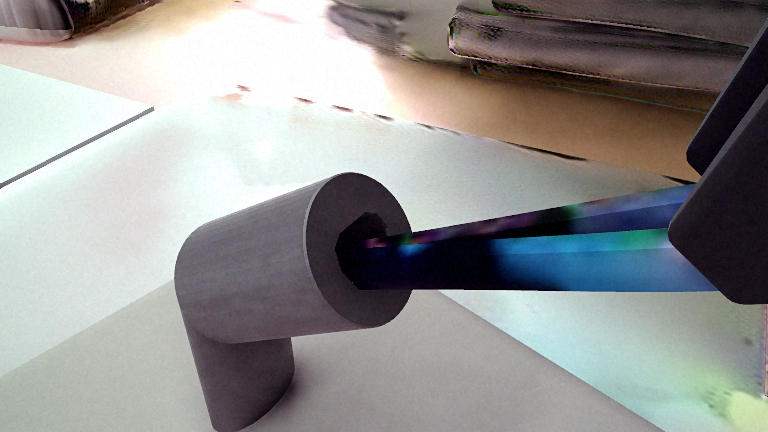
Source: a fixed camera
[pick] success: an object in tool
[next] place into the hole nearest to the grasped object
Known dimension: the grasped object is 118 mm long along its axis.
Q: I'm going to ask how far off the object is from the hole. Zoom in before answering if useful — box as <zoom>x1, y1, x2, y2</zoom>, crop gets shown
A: <zoom>220, 10, 610, 400</zoom>
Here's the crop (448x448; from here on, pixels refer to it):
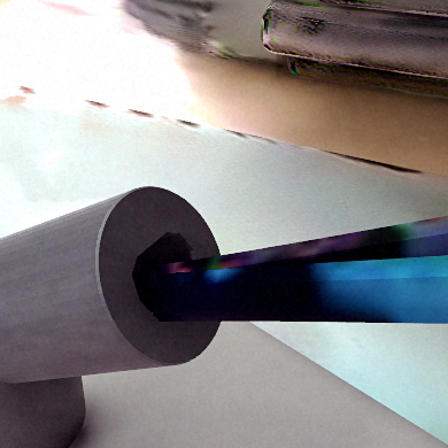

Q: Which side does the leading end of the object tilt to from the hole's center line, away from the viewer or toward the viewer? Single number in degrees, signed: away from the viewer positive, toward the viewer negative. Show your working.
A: If it were straight, the object would be seen about 46° from end-on
It's seen about 49° from end-on
Its tail end leans 49 - 46 = 3° away from the viewer, so its leading end points toward the viewer
Answer: -3

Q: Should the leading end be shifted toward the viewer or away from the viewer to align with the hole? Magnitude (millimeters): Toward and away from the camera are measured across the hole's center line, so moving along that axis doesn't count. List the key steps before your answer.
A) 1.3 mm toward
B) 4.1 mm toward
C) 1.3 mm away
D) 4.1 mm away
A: Leading end at (164, 293), hole at (167, 273)
Gap along the axis ≈ 1.8 mm
Pushed straight in, it lands at (158, 294)
Its miss has a component of 13.7 px toward the viewer
Scale that way ≈ 3.32 px/mm
Offset = 13.7 / 3.32 = 4.1 mm
Answer: D

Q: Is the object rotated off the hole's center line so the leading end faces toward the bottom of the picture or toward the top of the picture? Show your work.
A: Leading end at (164, 293)
50 mm back along its center line: (396, 271)
If it were straight, that would be at (385, 246)
The difference has a component of 27.1 px toward the bottom of the picture
At about 6.28 px/mm, that's 27.1 / 6.28 = 4.3 mm
Its tail end leans asin(4.3 / 50) = 5° that way, so its leading end points toward the top of the picture
Answer: up

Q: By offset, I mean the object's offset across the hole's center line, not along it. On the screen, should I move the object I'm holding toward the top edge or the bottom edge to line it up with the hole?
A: top
